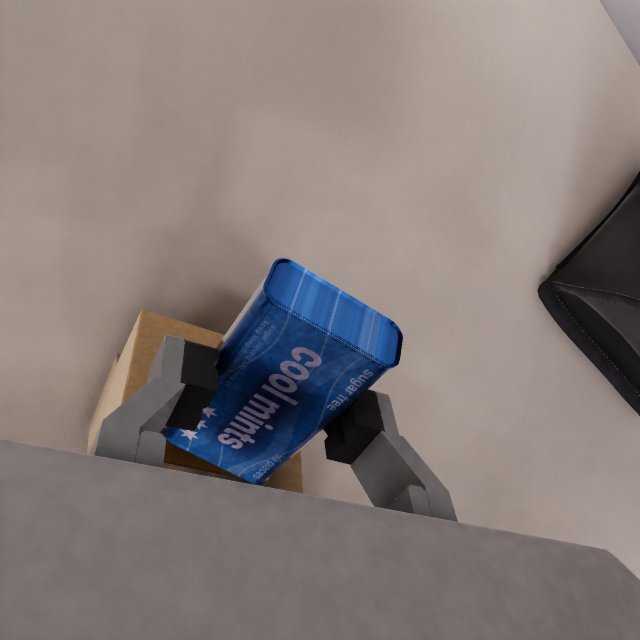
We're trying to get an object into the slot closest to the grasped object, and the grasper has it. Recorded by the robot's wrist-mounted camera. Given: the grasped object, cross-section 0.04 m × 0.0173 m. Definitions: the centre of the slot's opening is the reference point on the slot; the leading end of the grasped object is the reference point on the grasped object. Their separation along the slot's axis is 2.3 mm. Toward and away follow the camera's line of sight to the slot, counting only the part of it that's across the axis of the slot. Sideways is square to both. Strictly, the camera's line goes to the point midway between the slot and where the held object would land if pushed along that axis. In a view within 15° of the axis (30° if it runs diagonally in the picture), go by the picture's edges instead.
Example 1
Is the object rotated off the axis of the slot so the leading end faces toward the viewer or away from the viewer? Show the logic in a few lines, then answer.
Leading end at (220, 443)
50 mm back along its center line: (287, 368)
If it were straight, that would be at (285, 352)
The difference has a component of 11.3 px toward the viewer
At about 2.26 px/mm, that's 11.3 / 2.26 = 5.0 mm
Its back end leans asin(5.0 / 50) = 6° that way, so its leading end points away from the viewer
Final answer: away

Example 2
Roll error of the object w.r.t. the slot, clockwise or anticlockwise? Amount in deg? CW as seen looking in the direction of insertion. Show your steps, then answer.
Across its leading end, its midline runs from (167, 417) to (270, 468)
Matched to the slot, that would run from (163, 430) to (273, 455)
So it's rolled about 15° clockwise
Final answer: clockwise, 15°

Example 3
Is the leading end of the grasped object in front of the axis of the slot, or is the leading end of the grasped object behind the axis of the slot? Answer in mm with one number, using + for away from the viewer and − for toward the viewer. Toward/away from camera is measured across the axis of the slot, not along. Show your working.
Leading end at (220, 443), slot at (207, 447)
Gap along the axis ≈ 2.3 mm
Pushed straight in, it lands at (217, 447)
Its miss has a component of 6.4 px away from the viewer
Scale that way ≈ 2.38 px/mm
Offset = 6.4 / 2.38 = 2.7 mm
Final answer: +2.7

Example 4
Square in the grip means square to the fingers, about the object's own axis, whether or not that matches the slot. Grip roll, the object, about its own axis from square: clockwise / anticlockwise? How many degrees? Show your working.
Across its leading end, its midline runs from (167, 417) to (270, 468)
Square in the fingers, that would run from (163, 430) to (273, 455)
So it's rolled about 15° clockwise
Final answer: clockwise, 15°

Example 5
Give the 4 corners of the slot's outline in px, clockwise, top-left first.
(152, 411), (262, 438), (262, 483), (144, 458)

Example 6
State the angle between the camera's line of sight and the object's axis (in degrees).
34°

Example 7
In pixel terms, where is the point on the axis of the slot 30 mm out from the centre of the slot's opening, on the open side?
(243, 396)

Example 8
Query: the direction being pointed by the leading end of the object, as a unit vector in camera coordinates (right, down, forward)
[-0.50, 0.57, 0.65]
